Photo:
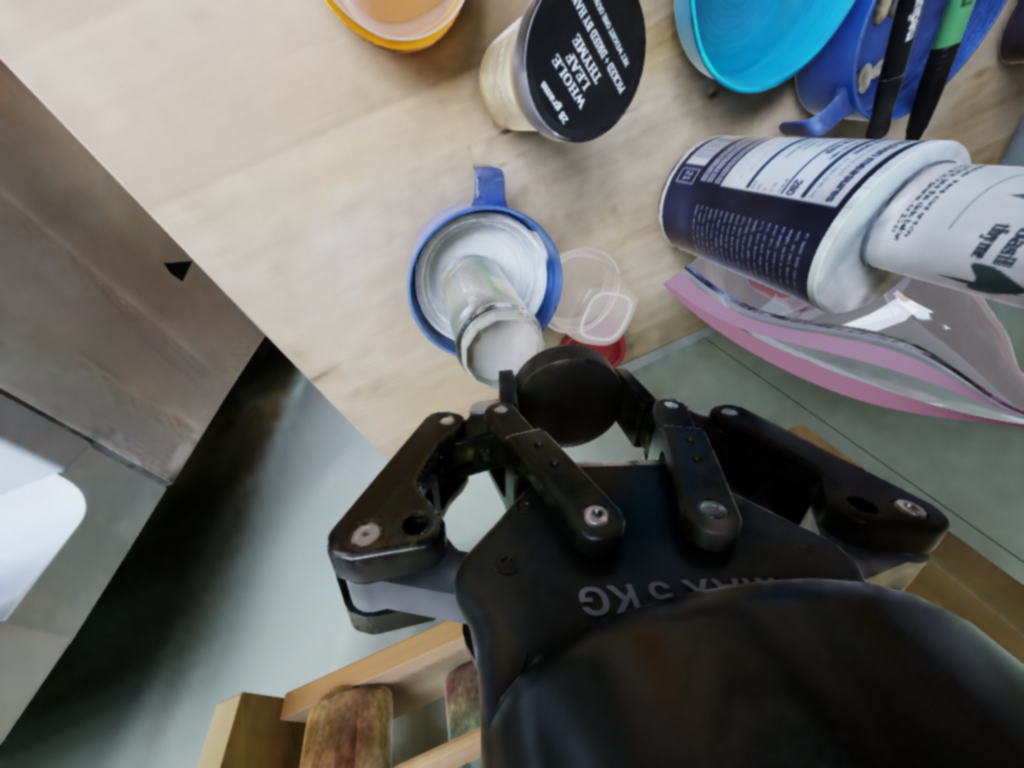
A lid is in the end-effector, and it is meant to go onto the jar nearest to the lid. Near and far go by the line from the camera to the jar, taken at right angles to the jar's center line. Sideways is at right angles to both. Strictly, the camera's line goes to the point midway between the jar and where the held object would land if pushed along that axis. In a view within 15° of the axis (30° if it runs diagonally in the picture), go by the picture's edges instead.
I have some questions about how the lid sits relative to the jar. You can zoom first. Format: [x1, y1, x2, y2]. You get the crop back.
[380, 230, 650, 500]
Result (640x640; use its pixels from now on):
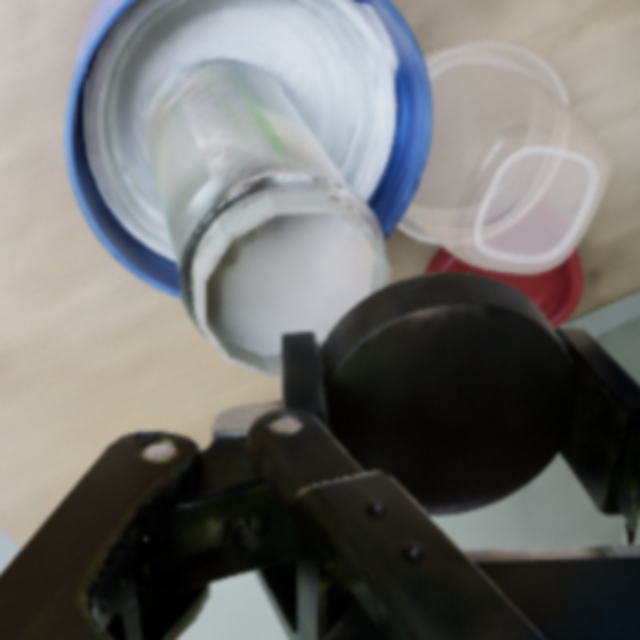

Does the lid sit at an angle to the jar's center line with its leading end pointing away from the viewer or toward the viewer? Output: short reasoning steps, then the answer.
Leading end at [435, 384]
10 mm back along its center line: [445, 413]
If it were straight, that would be at [455, 415]
The difference has a component of 5.2 px toward the viewer
At about 3.62 px/mm, that's 5.2 / 3.62 = 1.4 mm
Its tail end leans asin(1.4 / 10) = 8° that way, so its leading end points away from the viewer
So: Away

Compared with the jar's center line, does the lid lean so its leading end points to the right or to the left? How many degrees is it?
Right, 9°

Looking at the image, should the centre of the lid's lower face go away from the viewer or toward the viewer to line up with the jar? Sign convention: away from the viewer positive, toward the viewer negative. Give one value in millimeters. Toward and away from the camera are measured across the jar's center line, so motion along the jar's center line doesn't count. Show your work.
Leading end at [435, 384], jar at [295, 296]
Gap along the axis ≈ 31.1 mm
Pushed straight on, it lands at [384, 303]
Its miss has a component of 49.4 px away from the viewer
Scale that way ≈ 3.58 px/mm
Offset = 49.4 / 3.58 = 13.8 mm
So: -13.8
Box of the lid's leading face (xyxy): [310, 271, 559, 479]
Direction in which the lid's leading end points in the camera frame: [-0.07, -0.54, 0.84]
